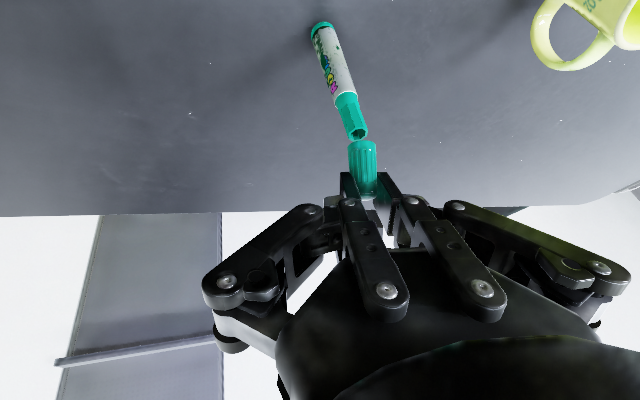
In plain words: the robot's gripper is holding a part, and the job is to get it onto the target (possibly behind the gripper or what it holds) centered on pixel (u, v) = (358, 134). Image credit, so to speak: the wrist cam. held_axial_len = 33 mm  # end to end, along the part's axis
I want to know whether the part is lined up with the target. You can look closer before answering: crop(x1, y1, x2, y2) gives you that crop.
crop(320, 100, 430, 210)
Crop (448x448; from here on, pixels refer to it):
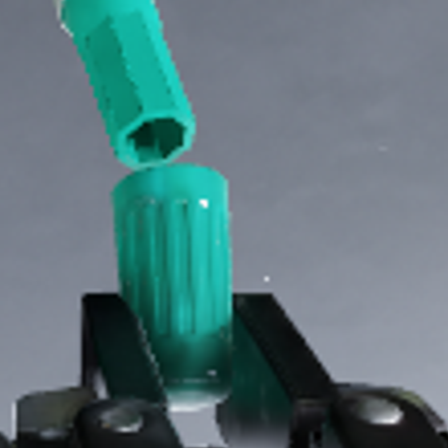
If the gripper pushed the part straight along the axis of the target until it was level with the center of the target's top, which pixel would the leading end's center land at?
(152, 145)
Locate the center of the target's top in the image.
(155, 140)
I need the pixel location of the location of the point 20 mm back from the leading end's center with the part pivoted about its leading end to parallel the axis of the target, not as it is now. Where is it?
(205, 295)
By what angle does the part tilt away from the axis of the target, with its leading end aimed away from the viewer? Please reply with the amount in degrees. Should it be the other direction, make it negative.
-11.8
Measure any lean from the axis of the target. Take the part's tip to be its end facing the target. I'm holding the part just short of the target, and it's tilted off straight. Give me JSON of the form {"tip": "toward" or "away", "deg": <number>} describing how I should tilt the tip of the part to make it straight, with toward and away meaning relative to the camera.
{"tip": "away", "deg": 11.8}
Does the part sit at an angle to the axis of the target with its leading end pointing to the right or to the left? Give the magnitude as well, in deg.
14.1° right
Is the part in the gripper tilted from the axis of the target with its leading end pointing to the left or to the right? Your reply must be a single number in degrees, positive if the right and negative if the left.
+14.1
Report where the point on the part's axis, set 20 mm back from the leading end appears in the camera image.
(176, 315)
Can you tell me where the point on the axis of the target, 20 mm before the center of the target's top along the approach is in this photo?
(191, 241)
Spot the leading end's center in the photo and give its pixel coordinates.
(168, 189)
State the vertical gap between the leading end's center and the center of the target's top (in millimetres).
9.0
